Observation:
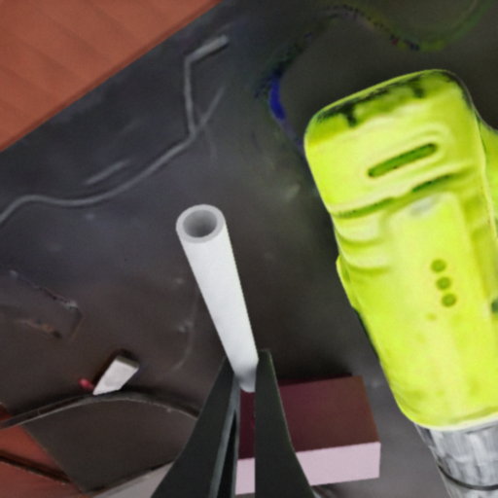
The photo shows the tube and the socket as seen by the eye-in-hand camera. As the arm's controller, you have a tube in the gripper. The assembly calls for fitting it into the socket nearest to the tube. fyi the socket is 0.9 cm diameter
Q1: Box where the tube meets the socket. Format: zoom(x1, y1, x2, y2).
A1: zoom(140, 270, 330, 460)
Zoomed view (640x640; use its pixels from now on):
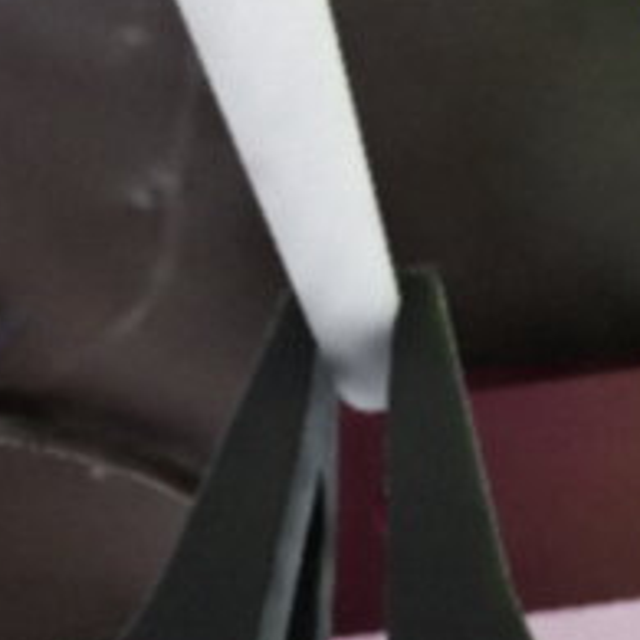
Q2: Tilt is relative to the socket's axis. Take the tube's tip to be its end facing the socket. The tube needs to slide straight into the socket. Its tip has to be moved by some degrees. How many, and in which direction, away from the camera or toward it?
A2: 14 degrees, toward the camera.
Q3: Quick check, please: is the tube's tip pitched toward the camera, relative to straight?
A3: No
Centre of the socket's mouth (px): (416, 504)
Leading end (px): (372, 368)
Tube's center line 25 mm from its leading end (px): (340, 269)
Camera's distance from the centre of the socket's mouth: 15.8 cm
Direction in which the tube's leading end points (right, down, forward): [0.10, 0.57, 0.82]
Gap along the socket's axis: 26 mm
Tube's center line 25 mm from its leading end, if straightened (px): (317, 205)
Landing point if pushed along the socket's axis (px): (417, 499)
